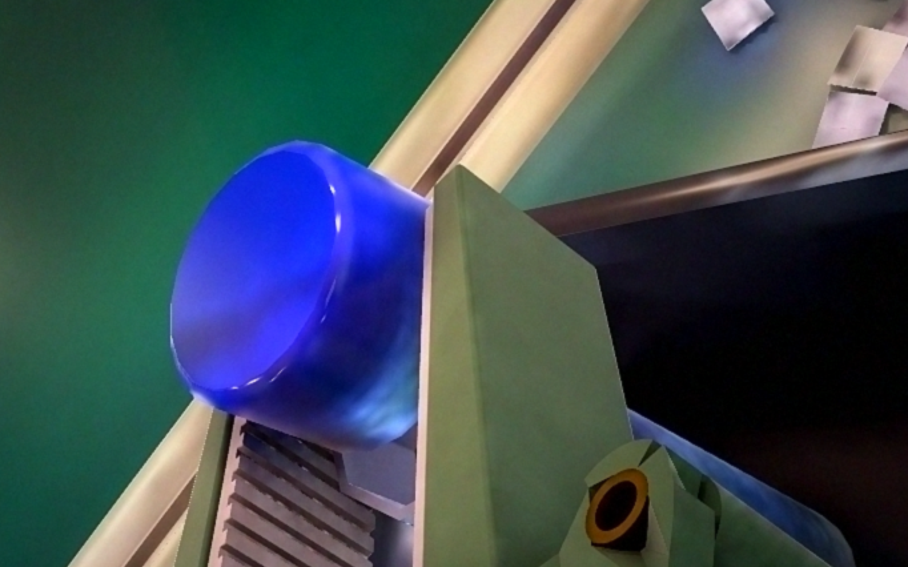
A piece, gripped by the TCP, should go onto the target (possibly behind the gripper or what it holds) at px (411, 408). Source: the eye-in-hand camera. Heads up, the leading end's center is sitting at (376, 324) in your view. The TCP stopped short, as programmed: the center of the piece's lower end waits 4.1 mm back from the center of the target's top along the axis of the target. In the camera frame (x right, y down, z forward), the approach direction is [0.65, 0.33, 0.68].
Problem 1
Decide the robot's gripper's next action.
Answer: Tilt the piece's tail end 3 degrees up in the image and 6 degrees towards the camera, pivoting on its leading end. Shift the piece 8 mm down in the image and 8 mm towards the camera. Then push it straight on.
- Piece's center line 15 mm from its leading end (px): (289, 286)
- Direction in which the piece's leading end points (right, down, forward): [0.73, 0.32, 0.61]
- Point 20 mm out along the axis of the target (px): (307, 359)
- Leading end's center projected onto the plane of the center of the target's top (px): (396, 334)
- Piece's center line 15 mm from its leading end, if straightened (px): (298, 284)
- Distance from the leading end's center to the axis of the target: 11 mm
